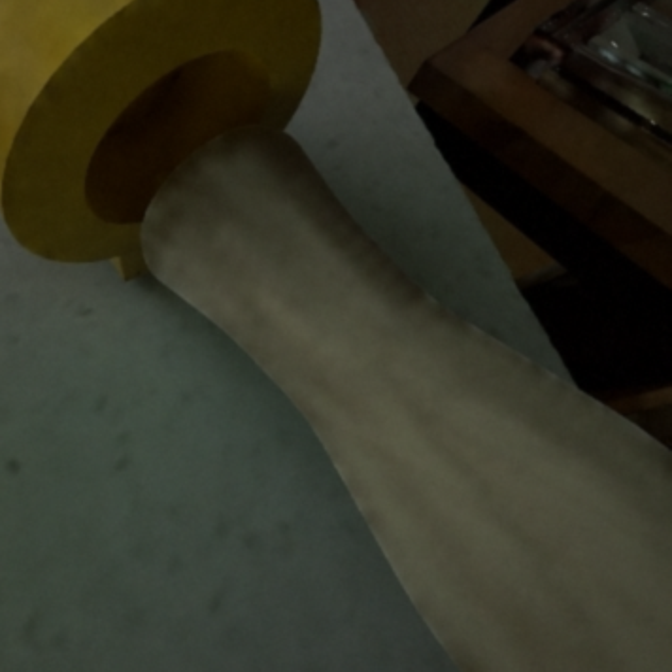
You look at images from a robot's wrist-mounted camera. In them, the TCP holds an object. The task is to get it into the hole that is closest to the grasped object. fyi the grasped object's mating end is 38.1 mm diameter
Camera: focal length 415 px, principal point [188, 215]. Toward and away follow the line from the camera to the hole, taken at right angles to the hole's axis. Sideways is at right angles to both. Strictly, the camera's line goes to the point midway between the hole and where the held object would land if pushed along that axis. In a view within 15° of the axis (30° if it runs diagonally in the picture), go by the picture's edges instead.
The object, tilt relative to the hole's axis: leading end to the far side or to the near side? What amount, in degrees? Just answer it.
Far side, 3.7°

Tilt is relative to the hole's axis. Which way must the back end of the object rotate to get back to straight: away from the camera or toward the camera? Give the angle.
Away from the camera, 3.7°

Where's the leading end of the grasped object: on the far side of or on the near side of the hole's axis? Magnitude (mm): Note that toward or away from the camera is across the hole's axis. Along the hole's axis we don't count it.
Far side, 7.2 mm

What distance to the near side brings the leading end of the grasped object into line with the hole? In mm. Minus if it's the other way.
+7.2

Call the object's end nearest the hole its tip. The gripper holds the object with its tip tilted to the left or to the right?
The tip is tilted to the left.
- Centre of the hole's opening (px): [184, 149]
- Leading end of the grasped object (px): [207, 192]
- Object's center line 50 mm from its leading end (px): [410, 401]
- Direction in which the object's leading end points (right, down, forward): [-0.60, -0.67, 0.43]
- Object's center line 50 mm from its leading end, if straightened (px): [391, 410]
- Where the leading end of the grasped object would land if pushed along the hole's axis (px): [187, 168]
